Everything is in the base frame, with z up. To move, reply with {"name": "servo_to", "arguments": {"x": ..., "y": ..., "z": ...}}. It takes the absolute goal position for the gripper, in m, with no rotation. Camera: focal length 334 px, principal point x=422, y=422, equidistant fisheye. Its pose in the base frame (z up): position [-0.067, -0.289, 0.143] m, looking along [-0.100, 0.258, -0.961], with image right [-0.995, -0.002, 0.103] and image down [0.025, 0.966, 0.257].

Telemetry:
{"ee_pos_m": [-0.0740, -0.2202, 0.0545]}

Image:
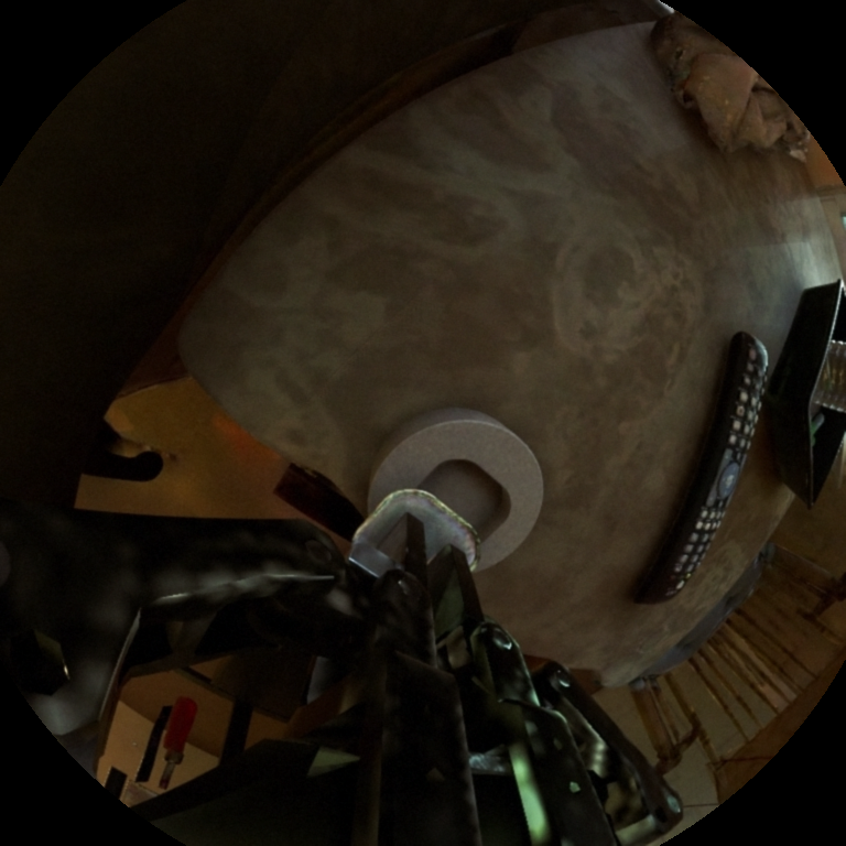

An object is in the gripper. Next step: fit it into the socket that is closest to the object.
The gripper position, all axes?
[-0.0740, -0.2202, 0.0545]
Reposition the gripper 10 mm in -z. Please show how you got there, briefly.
Now at [-0.0740, -0.2202, 0.0545]
Move by [0.0000, 0.0000, -0.0100]
x: -0.0740 + 0.0000 = -0.0740
y: -0.2202 + 0.0000 = -0.2202
z: 0.0545 - 0.0100 = 0.0445
Answer: {"name": "servo_to", "arguments": {"x": -0.0740, "y": -0.2202, "z": 0.0445}}
